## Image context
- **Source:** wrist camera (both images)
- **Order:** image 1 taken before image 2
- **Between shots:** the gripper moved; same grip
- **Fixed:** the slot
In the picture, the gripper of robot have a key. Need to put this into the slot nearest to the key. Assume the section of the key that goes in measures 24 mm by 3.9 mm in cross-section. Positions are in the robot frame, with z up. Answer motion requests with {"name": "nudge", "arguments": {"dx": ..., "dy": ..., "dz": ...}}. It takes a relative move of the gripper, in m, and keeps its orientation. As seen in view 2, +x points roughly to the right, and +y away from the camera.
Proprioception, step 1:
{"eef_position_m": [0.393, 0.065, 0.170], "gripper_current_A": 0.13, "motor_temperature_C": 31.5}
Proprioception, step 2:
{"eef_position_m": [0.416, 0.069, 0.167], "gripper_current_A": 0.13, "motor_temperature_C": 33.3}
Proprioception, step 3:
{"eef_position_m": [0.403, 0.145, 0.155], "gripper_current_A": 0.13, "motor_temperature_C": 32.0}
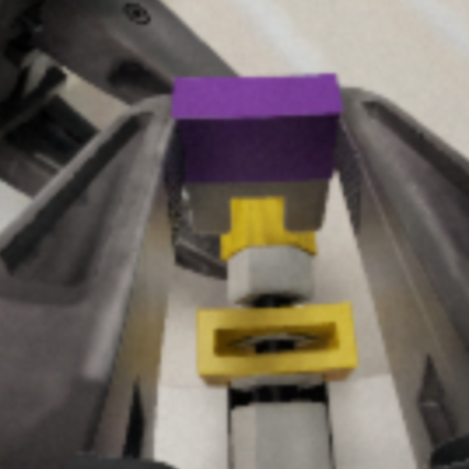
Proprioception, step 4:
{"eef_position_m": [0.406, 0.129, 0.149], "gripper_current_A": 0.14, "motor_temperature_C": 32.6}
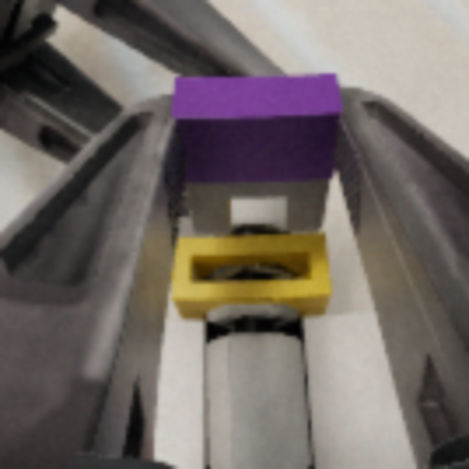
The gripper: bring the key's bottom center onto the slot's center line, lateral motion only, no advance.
{"name": "nudge", "arguments": {"dx": -0.002, "dy": -0.003, "dz": 0.000}}
